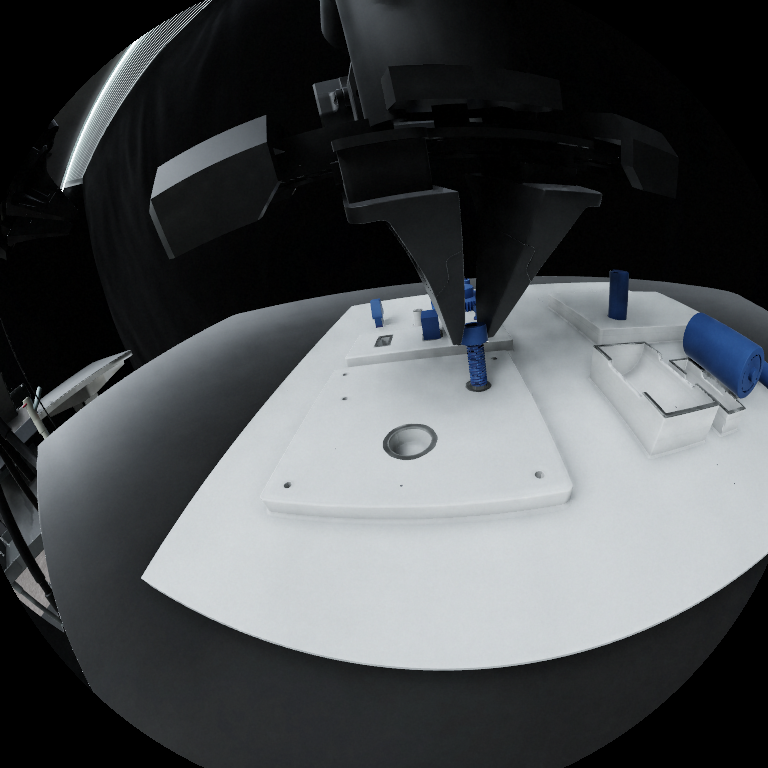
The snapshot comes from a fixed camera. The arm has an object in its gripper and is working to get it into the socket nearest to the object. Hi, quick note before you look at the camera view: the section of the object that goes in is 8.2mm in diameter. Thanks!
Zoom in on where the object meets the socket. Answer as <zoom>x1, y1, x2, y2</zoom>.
<zoom>430, 320, 530, 420</zoom>
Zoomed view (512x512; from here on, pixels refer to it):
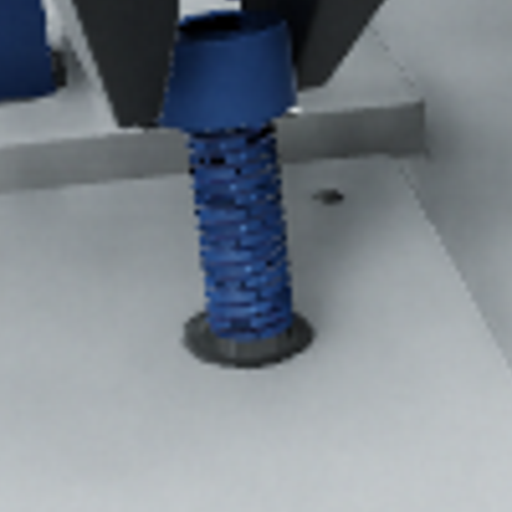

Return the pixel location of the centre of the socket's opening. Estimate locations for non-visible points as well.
(246, 334)

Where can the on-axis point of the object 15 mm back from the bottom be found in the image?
(232, 169)

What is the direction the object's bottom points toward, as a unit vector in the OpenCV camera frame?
[0.22, 0.91, 0.34]

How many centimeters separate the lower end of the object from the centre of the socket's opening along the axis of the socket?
0.38 cm

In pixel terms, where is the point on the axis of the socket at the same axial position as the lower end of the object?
(245, 299)

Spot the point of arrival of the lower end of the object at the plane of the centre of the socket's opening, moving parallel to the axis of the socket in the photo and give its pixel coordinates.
(252, 358)

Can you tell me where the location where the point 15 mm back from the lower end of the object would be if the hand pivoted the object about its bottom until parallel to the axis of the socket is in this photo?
(244, 175)

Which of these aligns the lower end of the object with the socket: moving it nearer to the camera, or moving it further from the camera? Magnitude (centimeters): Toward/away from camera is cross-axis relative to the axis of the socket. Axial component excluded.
0.46 cm further

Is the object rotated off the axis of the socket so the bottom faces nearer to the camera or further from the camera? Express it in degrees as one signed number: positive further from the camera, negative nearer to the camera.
-6.8

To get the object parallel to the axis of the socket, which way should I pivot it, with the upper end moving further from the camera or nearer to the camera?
nearer

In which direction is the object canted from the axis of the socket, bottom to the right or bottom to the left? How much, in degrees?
3.8 deg right

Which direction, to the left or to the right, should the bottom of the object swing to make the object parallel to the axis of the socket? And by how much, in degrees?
3.8 deg left
